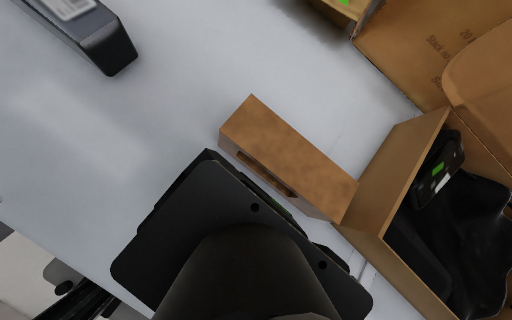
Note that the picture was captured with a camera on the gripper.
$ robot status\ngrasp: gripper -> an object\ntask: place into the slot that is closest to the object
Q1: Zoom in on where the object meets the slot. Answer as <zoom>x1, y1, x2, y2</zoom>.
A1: <zoom>210, 90, 350, 230</zoom>
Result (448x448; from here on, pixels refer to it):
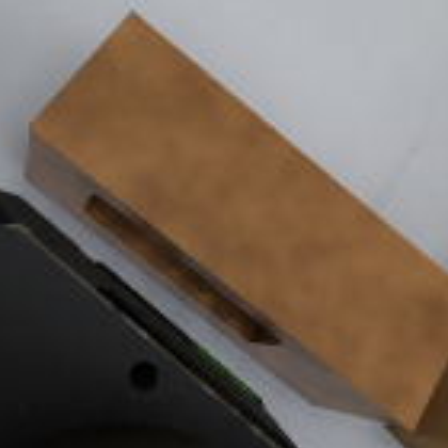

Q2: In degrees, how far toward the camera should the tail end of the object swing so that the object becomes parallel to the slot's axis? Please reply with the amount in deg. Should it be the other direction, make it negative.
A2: -0.2

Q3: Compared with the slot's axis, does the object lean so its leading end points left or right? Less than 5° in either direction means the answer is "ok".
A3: ok

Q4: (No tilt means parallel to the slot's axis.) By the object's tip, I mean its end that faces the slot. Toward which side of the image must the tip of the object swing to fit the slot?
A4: Left

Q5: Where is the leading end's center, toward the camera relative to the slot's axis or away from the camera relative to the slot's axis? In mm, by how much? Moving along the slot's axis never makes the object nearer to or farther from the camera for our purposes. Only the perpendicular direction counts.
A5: Can't tell exactly from this view: somewhere between 1.0 mm toward and 16.0 mm away. I'd look again from closer, or from another side.
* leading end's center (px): [175, 331]
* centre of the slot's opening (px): [179, 274]
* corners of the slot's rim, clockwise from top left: [93, 190], [288, 345], [249, 343], [81, 210]
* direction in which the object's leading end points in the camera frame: [0.62, -0.73, 0.29]
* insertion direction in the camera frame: [0.58, -0.76, 0.29]
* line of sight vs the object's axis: 79.9°
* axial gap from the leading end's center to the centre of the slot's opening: 15.4 mm
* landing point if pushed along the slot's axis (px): [201, 292]
